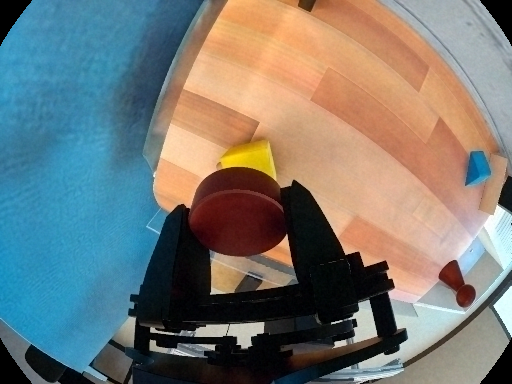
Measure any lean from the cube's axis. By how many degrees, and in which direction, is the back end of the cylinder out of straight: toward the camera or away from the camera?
12.1°, away from the camera
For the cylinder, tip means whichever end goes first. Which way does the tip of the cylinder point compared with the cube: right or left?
Left
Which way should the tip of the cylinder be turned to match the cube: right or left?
Right
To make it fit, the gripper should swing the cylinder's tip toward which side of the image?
Right
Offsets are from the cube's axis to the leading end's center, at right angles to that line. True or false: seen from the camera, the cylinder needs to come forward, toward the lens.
True
